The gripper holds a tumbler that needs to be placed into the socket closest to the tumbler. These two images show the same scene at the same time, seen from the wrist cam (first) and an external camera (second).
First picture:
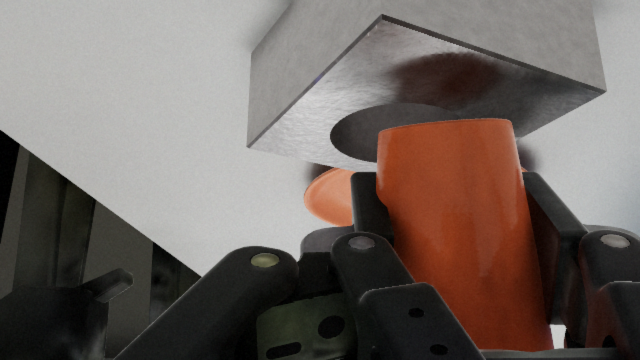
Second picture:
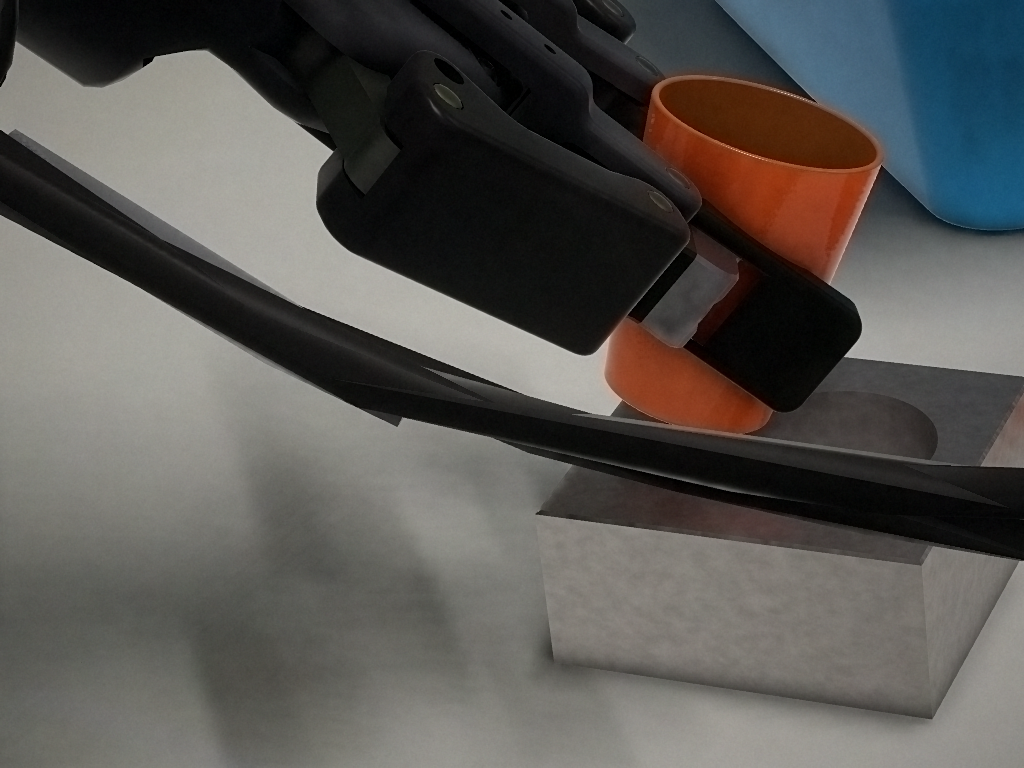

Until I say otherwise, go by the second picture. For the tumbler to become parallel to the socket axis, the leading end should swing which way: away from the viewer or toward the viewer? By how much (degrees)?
7 degrees away
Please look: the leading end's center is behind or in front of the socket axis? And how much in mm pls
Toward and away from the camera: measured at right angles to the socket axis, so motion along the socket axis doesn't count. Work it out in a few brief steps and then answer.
The second picture: leading end at (685,396), socket at (832,443)
The first picture: leading end at (443,126), socket at (398,136)
Let g be the gap along the axis, d the offset away from the second picture's camera, and s the offset to the right in the second picture
s ≈ -24.8 mm
In the second picture it looks 10.4 mm out along the axis: 0.86 g + 0.51 d + 0.01 s = 10.4
In the first picture it looks 10.5 mm across the axis (right is positive): 0.98 d - 0.21 s = 10.5
Solving: g = 9.2 mm, d = 5.4 mm
=> 5.4 mm behind
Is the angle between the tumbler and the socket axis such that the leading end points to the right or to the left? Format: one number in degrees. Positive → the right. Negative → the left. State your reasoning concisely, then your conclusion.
Leading end at (685,396)
50 mm back along its center line: (763,136)
If it were straight, that would be at (659,141)
The difference has a component of 104.3 px to the right
At about 5.88 px/mm, that's 104.3 / 5.88 = 17.7 mm
Its tail end leans asin(17.7 / 50) = 21° that way, so its leading end points to the left
=> -21
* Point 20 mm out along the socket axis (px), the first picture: (401,205)
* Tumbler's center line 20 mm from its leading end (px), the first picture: (450,212)
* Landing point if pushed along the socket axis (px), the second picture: (690,441)
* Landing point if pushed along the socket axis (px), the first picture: (441,91)
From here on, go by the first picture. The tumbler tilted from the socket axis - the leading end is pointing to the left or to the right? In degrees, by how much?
1 degree left
